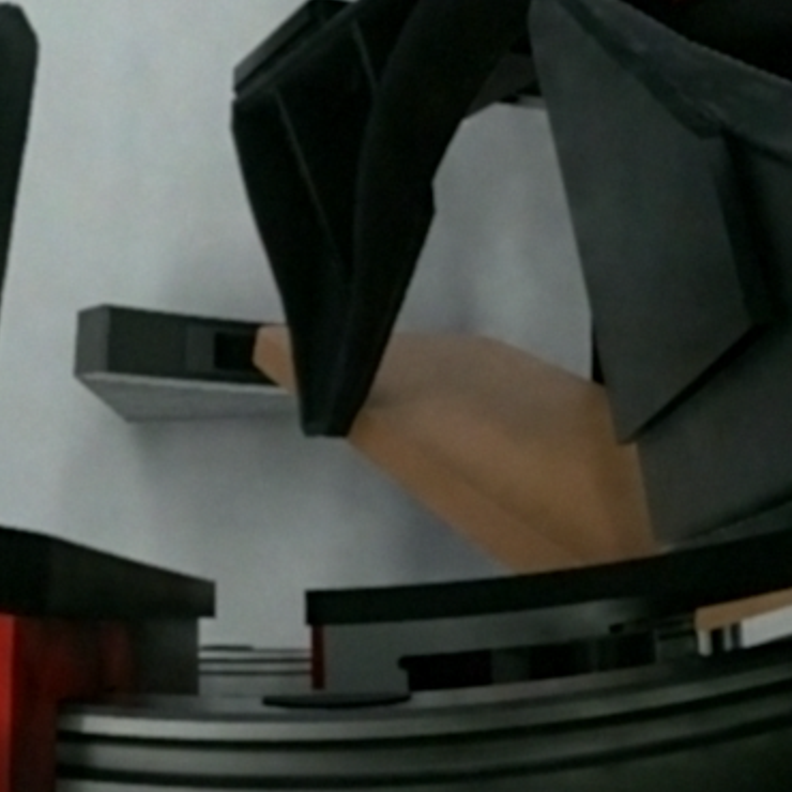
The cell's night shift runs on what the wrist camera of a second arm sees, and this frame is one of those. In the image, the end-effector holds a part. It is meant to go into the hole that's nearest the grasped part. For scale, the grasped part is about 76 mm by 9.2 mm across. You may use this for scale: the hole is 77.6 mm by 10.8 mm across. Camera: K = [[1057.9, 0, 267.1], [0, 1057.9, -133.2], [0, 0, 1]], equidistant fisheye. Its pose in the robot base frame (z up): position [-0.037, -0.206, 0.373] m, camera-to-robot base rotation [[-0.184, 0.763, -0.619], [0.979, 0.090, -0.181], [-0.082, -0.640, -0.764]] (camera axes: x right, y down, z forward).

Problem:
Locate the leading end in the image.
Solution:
(372, 345)
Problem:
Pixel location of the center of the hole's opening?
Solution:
(329, 358)
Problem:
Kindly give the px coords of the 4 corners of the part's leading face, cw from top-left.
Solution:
(266, 324), (473, 333), (468, 362), (260, 355)
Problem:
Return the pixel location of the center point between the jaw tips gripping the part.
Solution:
(503, 439)
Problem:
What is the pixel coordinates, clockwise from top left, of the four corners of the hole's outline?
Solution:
(214, 331), (431, 347), (432, 379), (213, 368)
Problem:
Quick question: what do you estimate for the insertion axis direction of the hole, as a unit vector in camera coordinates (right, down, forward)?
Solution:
[-0.50, 0.46, 0.73]
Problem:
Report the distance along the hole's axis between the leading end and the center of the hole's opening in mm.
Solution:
24.9 mm
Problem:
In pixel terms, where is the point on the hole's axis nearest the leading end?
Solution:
(378, 350)
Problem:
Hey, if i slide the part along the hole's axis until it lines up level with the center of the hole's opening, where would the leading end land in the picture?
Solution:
(323, 354)
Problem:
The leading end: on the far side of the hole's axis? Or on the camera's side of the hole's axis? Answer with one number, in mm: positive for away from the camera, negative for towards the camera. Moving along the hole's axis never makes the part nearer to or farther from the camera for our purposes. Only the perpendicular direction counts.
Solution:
-1.9
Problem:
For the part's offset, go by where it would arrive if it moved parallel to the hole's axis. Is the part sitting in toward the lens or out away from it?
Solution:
in
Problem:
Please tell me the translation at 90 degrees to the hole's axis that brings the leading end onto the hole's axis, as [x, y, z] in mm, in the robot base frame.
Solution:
[0.9, 1.9, -1.4]
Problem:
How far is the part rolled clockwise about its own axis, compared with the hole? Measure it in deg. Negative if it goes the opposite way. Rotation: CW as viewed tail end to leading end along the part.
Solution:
-1
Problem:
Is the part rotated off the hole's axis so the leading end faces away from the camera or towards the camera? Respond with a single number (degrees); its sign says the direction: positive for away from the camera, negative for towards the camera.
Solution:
12
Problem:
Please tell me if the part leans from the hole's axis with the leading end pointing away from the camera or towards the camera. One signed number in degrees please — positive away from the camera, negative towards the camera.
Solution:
12
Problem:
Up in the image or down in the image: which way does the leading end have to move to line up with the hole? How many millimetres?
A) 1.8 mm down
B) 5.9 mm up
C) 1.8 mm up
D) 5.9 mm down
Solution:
A
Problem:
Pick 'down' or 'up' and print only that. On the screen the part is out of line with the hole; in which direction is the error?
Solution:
up
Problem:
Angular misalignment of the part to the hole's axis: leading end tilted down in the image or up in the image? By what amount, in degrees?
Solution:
21° up
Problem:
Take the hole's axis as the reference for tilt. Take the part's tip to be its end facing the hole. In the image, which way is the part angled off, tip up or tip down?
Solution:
Tip up
